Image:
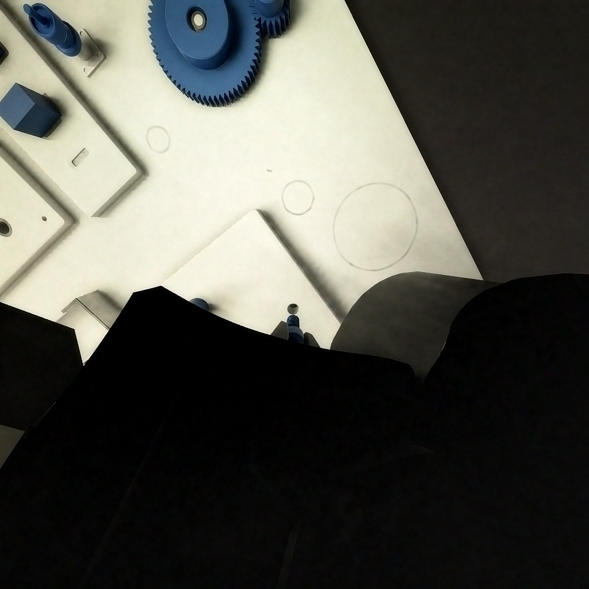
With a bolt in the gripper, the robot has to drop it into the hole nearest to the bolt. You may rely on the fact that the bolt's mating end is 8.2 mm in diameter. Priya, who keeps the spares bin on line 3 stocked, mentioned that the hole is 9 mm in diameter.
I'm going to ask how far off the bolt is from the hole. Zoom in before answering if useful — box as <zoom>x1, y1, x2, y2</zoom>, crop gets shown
<zoom>230, 270, 330, 370</zoom>
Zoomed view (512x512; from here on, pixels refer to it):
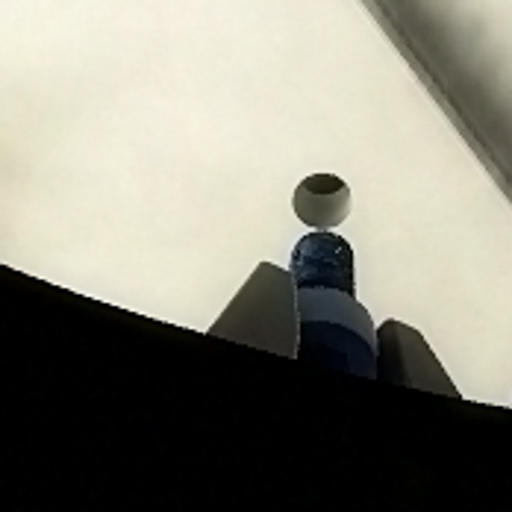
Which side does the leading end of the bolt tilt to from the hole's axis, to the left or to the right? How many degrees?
0 degrees
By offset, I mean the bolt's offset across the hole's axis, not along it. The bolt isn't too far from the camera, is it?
No, it isn't.
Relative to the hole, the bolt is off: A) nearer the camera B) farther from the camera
A
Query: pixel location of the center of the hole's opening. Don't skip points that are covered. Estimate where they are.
(322, 201)
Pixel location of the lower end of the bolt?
(322, 257)
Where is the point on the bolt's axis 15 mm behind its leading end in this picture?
(320, 313)
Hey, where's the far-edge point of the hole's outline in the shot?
(322, 229)
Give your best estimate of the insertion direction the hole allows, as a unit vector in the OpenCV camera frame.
[0.00, -0.32, 0.95]
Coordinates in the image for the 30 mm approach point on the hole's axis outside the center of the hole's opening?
(321, 290)
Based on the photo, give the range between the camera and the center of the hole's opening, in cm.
18.4 cm
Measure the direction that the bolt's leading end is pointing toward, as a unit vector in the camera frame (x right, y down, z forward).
[0.01, -0.34, 0.94]
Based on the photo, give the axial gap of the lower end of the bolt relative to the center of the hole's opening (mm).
27
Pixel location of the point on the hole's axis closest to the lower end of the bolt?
(322, 280)
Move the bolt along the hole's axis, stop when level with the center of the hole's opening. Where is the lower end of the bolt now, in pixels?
(323, 180)
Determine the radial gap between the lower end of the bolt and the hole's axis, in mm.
3
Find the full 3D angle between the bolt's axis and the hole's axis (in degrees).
1
